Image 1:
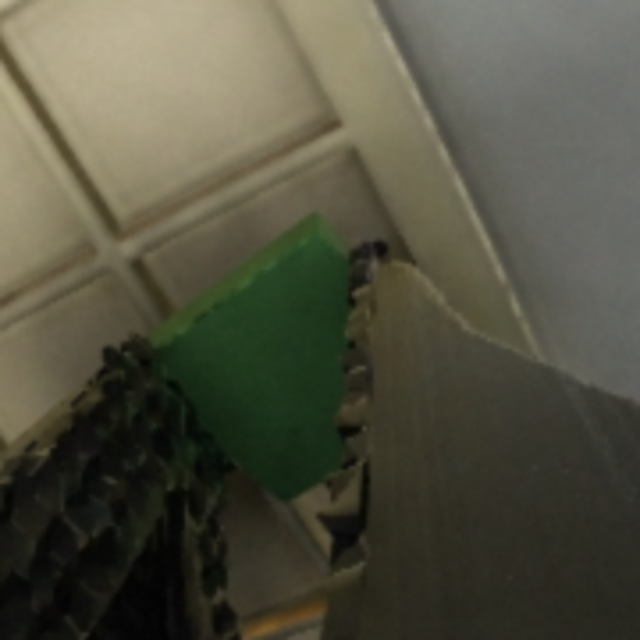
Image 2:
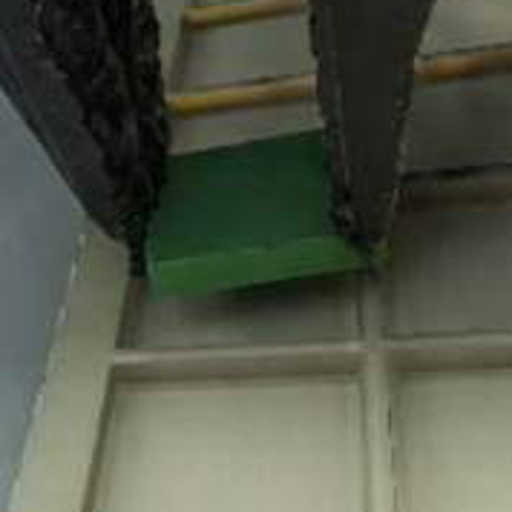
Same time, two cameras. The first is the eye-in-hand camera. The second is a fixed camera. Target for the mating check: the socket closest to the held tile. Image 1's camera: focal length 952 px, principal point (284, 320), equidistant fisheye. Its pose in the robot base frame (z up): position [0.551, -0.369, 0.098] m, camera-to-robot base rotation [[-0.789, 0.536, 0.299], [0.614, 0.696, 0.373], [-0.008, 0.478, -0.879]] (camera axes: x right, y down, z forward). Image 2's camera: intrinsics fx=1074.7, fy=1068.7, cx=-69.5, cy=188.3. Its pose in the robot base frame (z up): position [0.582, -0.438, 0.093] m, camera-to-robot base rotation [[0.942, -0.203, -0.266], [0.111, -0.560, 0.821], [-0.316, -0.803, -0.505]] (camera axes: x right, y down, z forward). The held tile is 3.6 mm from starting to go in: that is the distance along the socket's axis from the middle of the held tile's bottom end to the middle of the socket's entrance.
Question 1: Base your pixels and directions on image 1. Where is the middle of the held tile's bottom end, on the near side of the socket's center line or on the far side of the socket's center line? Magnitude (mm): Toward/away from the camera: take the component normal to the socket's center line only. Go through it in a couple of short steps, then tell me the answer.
Image 1: leading end at (299, 357), socket at (299, 307)
Image 2: leading end at (250, 224), socket at (237, 266)
Let g be the gap along the axis, d the offset away from image 1's camera, and s the offset to the right in image 1
s ≈ -0.1 mm
In image 1 it looks 5.4 mm out along the axis: 0.47 g + 0.88 d = 5.4
In image 2 it looks 4.9 mm out along the axis: 0.78 g + 0.5 d + 0.38 s = 4.9
Solving: g = 3.6 mm, d = 4.2 mm
Answer: Far side, 4.2 mm
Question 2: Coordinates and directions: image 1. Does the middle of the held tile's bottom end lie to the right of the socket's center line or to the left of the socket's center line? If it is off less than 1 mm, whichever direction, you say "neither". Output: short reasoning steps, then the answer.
Leading end at (299, 357), socket at (299, 307)
Gap along the axis ≈ 3.6 mm
Pushed straight in, it lands at (298, 340)
Its miss has a component of 0.6 px left
Scale that way ≈ 9.01 px/mm
Offset = 0.6 / 9.01 = 0.1 mm
Answer: neither
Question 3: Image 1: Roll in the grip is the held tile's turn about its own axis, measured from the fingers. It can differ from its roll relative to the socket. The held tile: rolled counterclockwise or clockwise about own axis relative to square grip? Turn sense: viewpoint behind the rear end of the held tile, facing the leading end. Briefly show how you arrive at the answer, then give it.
Across its leading end, its midline runs from (211, 415) to (394, 292)
Square in the fingers, that would run from (191, 392) to (411, 319)
So it's rolled about 18° counterclockwise
Answer: Counterclockwise
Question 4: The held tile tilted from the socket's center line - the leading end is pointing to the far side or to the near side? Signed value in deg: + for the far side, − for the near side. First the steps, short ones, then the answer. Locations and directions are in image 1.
If it were straight, the held tile would be seen about 31° from end-on
It's seen about 36° from end-on
Its rear end leans 36 - 31 = 5° to the far side, so its leading end points to the near side
Answer: -5
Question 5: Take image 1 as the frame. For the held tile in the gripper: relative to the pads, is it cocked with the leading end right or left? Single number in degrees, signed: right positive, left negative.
0
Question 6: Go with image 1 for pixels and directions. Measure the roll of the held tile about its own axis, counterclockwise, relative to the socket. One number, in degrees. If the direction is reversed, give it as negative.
12
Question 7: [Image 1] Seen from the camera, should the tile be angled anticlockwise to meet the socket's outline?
No
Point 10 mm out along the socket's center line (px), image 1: (299, 353)
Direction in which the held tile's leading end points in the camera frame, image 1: [0.00, -0.56, 0.83]
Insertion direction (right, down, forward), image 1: [0.01, -0.48, 0.88]
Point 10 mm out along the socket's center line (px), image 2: (223, 202)
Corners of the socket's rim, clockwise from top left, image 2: (140, 210), (353, 189), (361, 338), (113, 349)
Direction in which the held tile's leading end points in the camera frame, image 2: [0.26, 0.85, 0.45]
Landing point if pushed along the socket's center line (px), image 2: (255, 246)
